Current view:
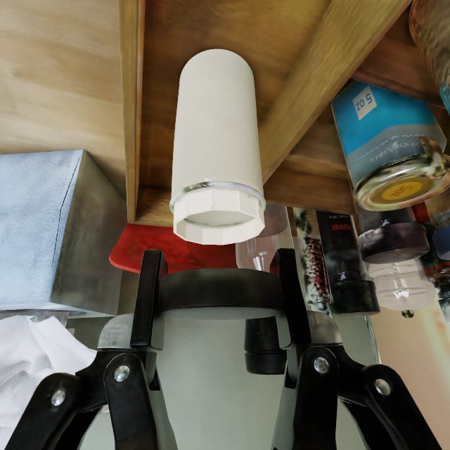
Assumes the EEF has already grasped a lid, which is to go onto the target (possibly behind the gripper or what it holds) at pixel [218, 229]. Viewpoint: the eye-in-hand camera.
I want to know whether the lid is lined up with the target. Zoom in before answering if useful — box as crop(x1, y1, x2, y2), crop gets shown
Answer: crop(90, 80, 310, 300)
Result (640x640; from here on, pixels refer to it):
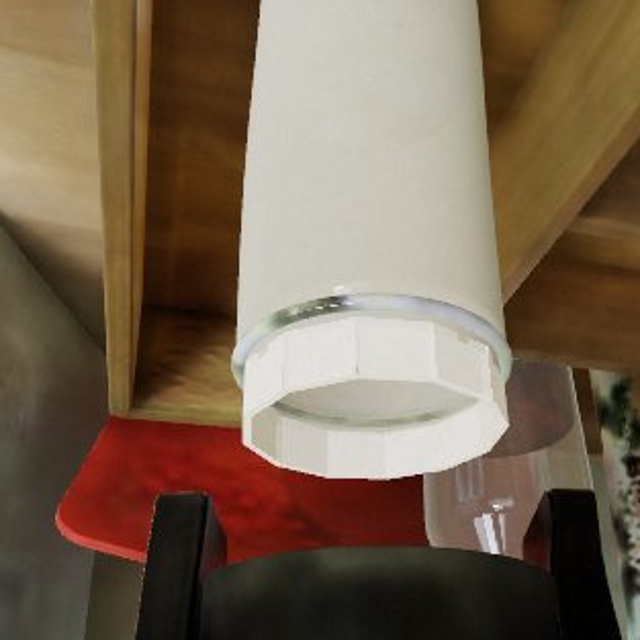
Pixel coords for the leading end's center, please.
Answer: (379, 587)
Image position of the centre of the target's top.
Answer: (374, 435)
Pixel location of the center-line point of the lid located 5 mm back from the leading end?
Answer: (380, 622)
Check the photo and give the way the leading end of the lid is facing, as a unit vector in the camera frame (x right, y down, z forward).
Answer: [-0.02, -0.91, 0.41]
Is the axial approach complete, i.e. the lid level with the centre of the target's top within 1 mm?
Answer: No
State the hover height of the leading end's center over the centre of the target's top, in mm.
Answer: 27.0
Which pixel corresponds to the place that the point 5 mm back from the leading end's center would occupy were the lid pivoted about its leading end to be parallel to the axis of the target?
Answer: (380, 622)
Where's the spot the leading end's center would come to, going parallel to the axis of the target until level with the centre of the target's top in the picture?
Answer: (374, 419)
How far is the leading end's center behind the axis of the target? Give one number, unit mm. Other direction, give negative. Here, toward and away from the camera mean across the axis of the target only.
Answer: -6.4
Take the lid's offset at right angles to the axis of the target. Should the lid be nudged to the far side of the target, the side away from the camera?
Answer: Yes
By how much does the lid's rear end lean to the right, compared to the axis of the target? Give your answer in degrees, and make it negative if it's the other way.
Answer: -1
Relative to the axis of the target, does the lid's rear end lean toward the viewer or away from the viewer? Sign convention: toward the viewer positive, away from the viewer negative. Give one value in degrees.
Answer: 0
